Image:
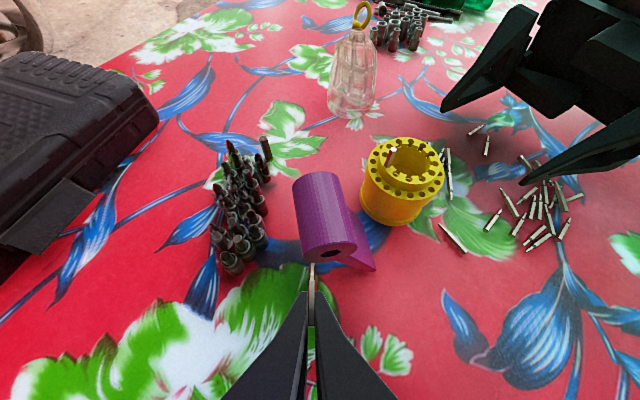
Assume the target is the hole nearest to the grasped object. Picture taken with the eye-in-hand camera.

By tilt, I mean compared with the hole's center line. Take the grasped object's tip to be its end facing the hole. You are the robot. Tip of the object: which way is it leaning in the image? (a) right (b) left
a
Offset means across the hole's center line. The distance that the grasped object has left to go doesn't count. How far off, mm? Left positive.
9.3 mm
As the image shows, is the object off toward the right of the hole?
No
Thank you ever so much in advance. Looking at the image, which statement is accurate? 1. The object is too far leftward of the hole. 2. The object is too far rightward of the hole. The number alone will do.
1
